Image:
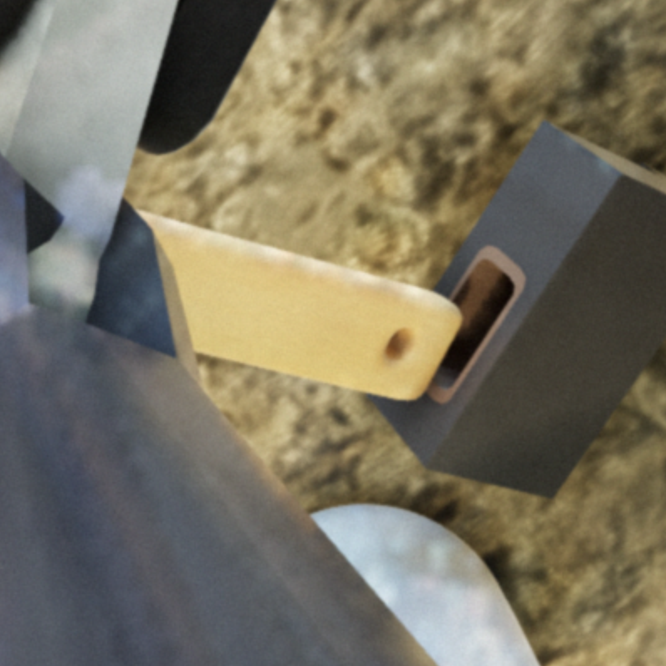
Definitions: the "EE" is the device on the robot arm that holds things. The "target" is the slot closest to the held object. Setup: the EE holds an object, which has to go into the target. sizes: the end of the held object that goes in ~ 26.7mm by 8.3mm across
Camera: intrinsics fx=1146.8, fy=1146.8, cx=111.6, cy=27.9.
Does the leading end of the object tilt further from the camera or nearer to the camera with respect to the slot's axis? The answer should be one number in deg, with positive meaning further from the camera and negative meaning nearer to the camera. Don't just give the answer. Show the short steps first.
Leading end at (433, 350)
50 mm back along its center line: (300, 315)
If it were straight, that would be at (281, 303)
The difference has a component of 20.0 px nearer to the camera
At about 3.05 px/mm, that's 20.0 / 3.05 = 6.6 mm
Its rear end leans asin(6.6 / 50) = 8° that way, so its leading end points further from the camera
So: +8
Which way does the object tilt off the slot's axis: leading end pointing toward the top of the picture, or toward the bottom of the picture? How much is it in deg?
up, 1°
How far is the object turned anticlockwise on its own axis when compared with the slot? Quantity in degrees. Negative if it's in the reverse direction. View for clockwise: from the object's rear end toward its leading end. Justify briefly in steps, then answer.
Across its leading end, its midline runs from (411, 391) to (456, 308)
Matched to the slot, that would run from (407, 388) to (460, 311)
So it's rolled about 6° anticlockwise
So: +6
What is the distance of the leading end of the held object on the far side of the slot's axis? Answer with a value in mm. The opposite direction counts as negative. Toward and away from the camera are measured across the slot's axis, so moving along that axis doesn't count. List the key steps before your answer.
Leading end at (433, 350), slot at (465, 323)
Gap along the axis ≈ 2.2 mm
Pushed straight in, it lands at (440, 352)
Its miss has a component of 17.2 px further from the camera
Scale that way ≈ 3.27 px/mm
Offset = 17.2 / 3.27 = 5.3 mm
So: +5.3
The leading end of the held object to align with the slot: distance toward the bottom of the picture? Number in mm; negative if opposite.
-8.3
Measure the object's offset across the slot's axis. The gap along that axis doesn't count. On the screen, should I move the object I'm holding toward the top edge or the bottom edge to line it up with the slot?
top
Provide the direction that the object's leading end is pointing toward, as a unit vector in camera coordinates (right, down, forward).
[0.75, 0.32, 0.59]
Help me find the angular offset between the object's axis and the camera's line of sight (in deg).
35°
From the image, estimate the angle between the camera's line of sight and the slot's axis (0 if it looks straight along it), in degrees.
41°
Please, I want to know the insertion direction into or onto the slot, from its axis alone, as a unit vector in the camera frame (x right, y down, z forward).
[0.81, 0.34, 0.47]
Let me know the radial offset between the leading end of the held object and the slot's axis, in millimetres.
9.8 mm
